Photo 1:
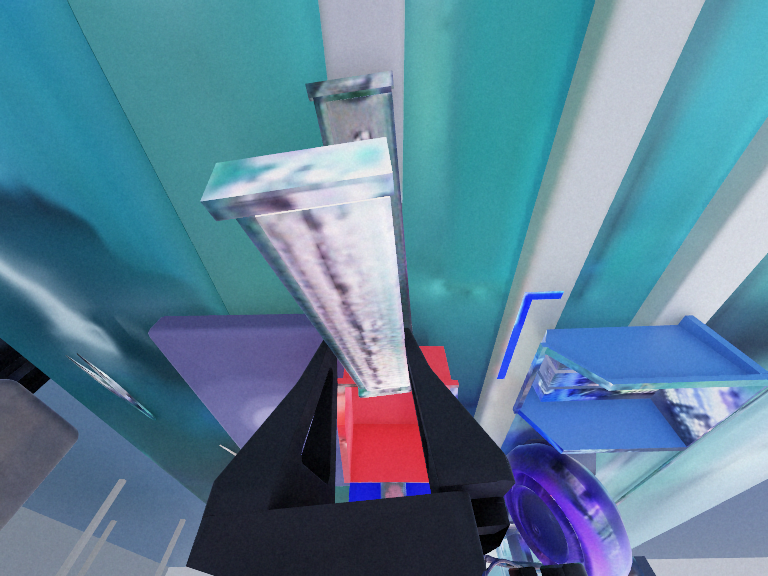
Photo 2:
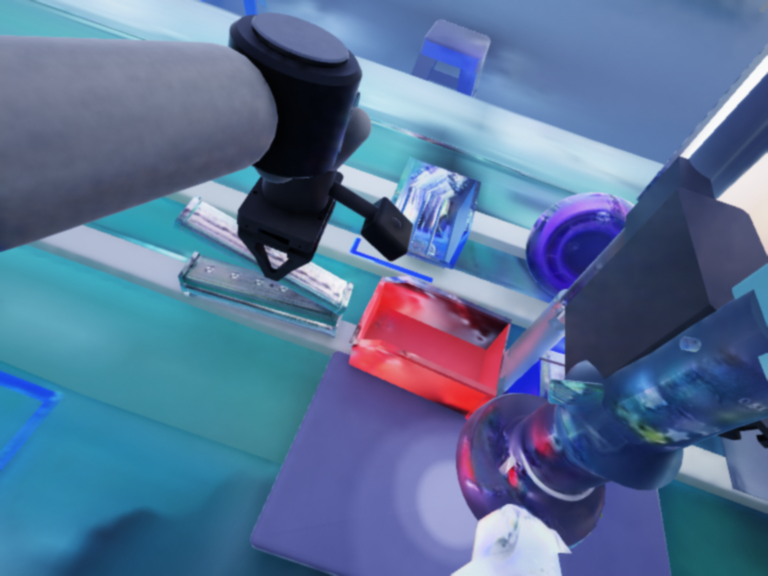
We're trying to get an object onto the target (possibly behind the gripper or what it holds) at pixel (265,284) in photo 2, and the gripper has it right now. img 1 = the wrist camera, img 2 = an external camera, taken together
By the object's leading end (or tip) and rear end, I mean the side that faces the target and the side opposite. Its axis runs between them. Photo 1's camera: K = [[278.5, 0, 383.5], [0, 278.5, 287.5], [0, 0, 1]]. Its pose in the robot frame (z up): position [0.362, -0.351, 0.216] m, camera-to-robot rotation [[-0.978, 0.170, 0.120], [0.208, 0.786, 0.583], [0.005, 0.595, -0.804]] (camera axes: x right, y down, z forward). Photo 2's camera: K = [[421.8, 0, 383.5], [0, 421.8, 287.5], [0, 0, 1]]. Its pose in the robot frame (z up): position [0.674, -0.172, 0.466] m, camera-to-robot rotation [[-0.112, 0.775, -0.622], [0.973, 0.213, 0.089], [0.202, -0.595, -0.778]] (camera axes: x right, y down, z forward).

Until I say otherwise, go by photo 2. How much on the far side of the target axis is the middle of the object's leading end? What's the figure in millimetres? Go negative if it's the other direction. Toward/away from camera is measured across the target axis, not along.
-11
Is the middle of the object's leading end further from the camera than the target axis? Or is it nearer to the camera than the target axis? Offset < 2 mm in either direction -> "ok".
Nearer
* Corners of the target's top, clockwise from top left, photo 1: (324, 101), (393, 91), (413, 342), (374, 345)
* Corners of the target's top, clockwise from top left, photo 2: (201, 254), (339, 294), (331, 316), (187, 274)
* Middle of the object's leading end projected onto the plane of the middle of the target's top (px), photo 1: (369, 266)
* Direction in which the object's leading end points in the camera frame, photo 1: [-0.09, -0.83, 0.55]
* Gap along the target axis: 56 mm
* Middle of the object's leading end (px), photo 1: (364, 325)
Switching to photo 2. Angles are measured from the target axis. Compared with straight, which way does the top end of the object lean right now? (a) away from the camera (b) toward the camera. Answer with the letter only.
b
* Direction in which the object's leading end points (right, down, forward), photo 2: [-0.53, 0.50, 0.69]
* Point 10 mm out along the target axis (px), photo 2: (265, 279)
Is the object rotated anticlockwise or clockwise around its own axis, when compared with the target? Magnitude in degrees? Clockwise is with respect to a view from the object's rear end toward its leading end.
0°
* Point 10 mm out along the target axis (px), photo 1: (381, 262)
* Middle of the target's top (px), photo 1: (381, 254)
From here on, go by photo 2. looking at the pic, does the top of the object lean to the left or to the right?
right
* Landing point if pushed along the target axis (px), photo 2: (269, 292)
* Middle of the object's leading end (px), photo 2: (268, 261)
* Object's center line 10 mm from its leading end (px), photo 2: (272, 256)
